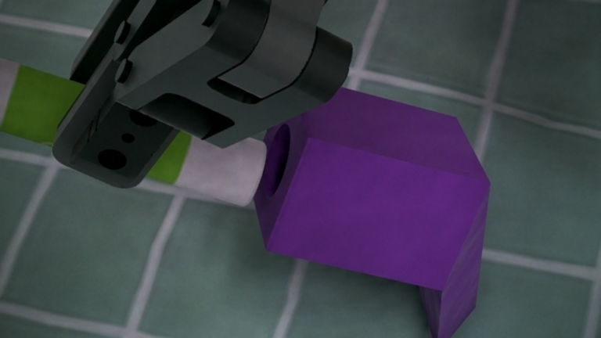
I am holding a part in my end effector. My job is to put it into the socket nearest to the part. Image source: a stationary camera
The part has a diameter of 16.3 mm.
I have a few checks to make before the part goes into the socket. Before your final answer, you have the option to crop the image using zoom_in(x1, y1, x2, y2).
zoom_in(130, 50, 340, 260)
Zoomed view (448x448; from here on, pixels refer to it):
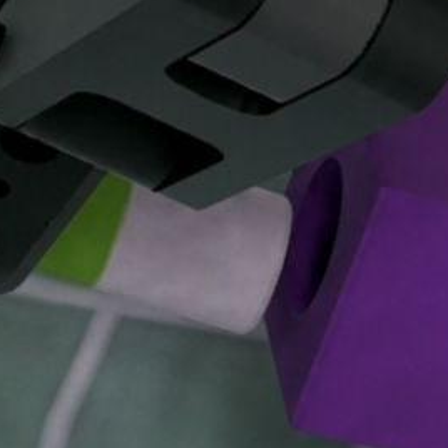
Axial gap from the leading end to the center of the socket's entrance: 3 mm
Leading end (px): (268, 266)

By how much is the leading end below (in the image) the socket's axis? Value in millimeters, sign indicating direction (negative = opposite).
4

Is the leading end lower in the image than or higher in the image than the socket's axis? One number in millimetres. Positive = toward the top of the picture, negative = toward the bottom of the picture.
-4
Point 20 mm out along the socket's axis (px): (143, 195)

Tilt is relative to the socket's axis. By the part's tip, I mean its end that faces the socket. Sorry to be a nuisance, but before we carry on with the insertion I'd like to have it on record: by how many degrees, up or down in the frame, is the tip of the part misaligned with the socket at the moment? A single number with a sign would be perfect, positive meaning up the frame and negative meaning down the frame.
-3.8°

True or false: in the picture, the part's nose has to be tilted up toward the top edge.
True

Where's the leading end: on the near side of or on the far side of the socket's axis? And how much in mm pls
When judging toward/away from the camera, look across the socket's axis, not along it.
Far side, 4 mm

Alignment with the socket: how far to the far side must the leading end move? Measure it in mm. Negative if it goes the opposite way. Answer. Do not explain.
-4
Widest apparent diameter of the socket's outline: 163 px
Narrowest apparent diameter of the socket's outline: 43 px
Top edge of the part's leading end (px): (290, 197)
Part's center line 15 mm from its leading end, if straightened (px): (142, 236)

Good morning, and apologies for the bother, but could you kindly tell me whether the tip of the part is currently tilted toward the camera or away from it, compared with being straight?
Toward

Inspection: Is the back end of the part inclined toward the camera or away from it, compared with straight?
The back end is inclined 3.0° away from the camera.
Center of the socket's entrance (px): (313, 236)
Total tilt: 4.8°
